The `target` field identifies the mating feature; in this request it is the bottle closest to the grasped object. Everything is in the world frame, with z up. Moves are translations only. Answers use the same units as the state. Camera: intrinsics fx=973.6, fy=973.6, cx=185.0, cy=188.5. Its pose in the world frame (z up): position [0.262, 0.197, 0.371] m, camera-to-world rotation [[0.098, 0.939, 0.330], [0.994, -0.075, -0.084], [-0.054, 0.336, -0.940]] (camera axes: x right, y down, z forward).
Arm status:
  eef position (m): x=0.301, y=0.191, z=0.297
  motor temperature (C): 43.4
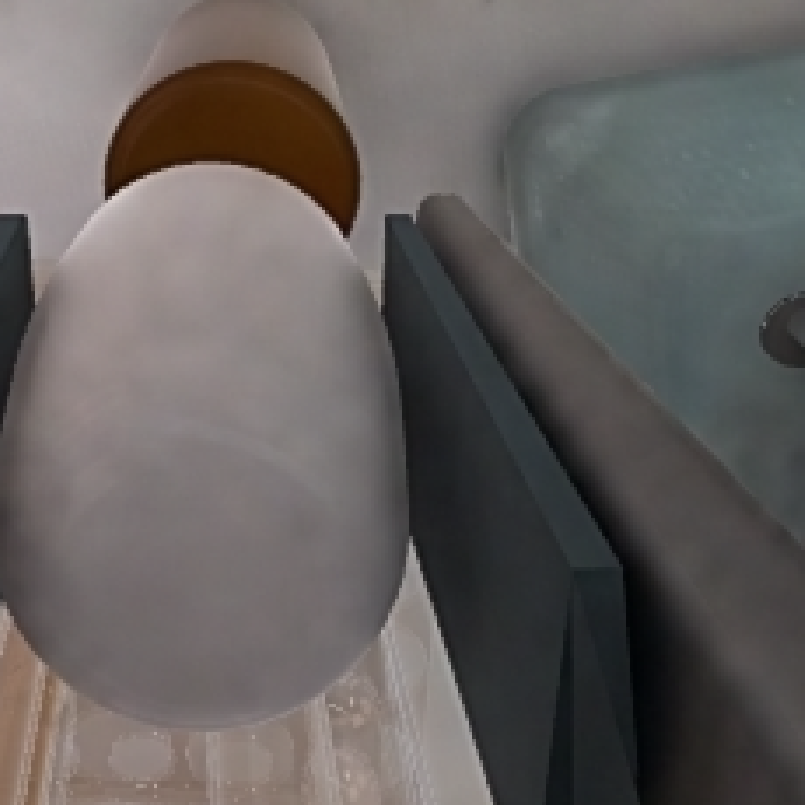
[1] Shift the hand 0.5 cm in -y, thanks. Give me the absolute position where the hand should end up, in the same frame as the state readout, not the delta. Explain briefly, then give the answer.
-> Now at x=0.301, y=0.191, z=0.297
Move by x=0.000, y=-0.005, z=0.000
x: 0.301 + 0.000 = 0.301
y: 0.191 - 0.005 = 0.186
z: 0.297 + 0.000 = 0.297
So: x=0.301, y=0.186, z=0.297
